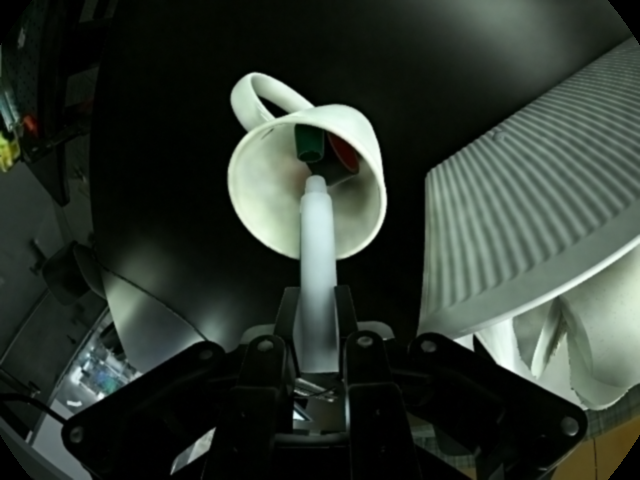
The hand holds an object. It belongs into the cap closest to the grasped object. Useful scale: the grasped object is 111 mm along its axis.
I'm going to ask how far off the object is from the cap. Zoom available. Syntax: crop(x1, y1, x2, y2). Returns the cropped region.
crop(230, 110, 360, 240)
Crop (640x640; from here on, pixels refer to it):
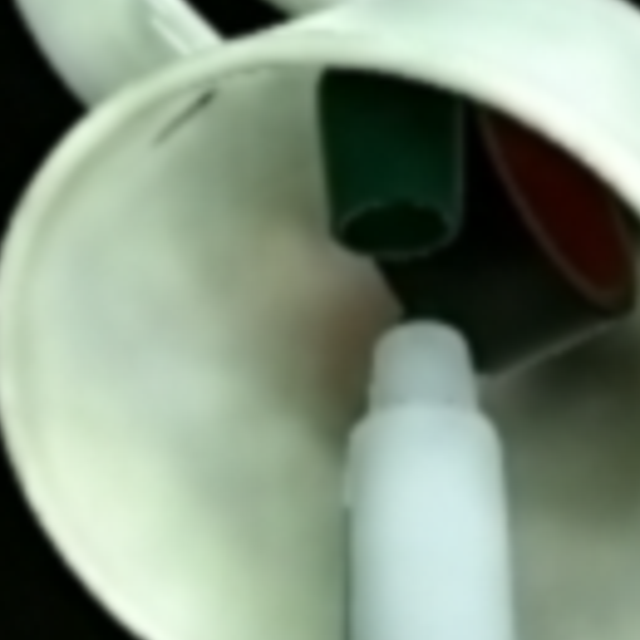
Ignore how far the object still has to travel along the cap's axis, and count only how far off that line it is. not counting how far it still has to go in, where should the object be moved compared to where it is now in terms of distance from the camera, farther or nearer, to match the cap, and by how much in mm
nearer, 4 mm
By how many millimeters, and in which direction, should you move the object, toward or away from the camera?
4 mm toward the camera
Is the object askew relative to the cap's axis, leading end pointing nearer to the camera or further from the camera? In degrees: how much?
further, 17°
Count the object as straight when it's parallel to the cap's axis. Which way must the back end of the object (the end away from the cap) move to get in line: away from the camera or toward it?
Away from the camera
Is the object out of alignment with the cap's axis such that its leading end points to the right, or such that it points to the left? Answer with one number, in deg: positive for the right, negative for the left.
1
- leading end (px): (420, 305)
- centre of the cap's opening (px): (395, 230)
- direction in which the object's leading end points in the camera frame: [-0.03, -0.90, 0.44]
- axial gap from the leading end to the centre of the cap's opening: 9 mm
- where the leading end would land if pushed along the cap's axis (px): (418, 242)
